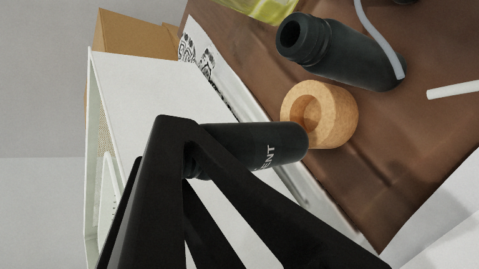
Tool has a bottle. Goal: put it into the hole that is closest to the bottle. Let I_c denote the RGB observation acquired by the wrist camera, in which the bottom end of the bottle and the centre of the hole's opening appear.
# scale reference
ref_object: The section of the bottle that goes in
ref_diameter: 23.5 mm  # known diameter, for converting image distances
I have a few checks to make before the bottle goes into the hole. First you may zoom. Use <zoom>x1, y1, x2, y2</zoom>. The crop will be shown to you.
<zoom>200, 50, 380, 230</zoom>
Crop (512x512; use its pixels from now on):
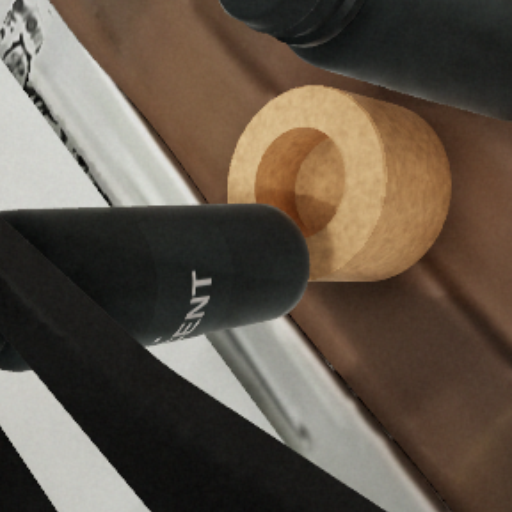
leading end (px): (262, 261)
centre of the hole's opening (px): (297, 183)
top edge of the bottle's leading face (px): (265, 203)
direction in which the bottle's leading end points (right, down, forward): [0.73, -0.05, 0.68]
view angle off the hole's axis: 39°
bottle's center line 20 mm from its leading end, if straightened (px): (189, 259)
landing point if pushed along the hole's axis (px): (318, 263)
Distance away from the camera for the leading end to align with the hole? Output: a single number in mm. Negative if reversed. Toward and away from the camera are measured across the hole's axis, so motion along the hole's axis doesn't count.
7.7
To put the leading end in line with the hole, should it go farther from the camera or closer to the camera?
farther
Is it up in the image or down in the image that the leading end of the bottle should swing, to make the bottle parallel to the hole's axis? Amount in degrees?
5° down
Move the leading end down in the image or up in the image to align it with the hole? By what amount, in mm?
17.1 mm up
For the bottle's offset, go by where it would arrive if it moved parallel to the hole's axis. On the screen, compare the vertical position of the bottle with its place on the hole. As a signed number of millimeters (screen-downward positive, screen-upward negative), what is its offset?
+17.1 mm
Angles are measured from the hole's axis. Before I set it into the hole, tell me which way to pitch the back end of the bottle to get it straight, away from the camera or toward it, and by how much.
Away from the camera by 6°
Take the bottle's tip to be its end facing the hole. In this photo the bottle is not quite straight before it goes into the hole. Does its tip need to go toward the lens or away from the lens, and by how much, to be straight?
Toward the lens, 6°
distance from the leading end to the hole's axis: 18.8 mm
